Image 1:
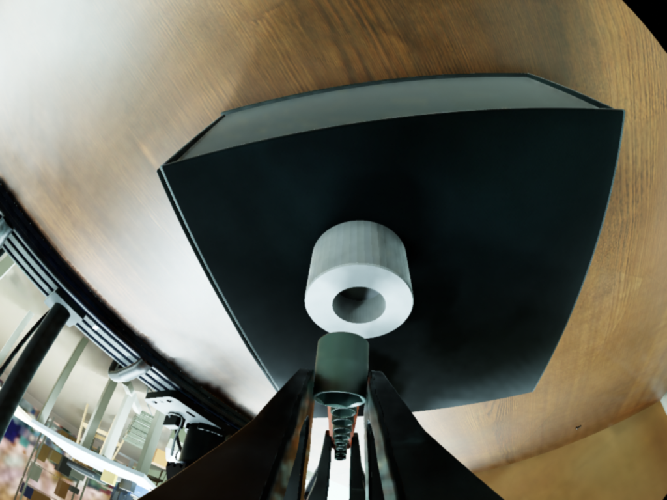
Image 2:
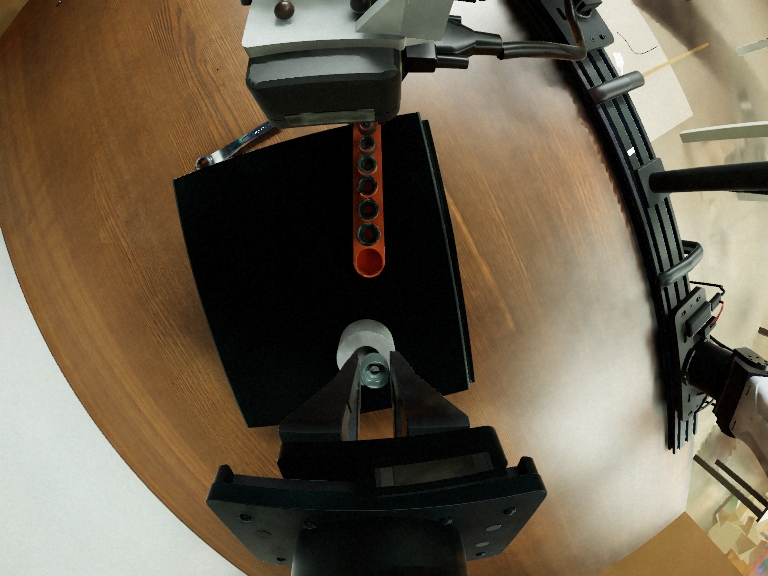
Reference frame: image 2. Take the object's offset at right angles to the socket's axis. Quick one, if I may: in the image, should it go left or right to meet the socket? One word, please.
left

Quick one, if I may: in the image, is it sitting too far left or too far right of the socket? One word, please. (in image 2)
right

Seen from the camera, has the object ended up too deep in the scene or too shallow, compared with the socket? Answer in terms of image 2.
Too shallow

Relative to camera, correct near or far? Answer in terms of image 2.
Far

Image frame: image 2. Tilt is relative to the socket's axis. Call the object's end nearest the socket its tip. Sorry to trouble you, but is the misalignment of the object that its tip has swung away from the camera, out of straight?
Yes

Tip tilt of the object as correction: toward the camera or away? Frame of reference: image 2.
As correction, the tip should be tilted 9.1° toward the camera.
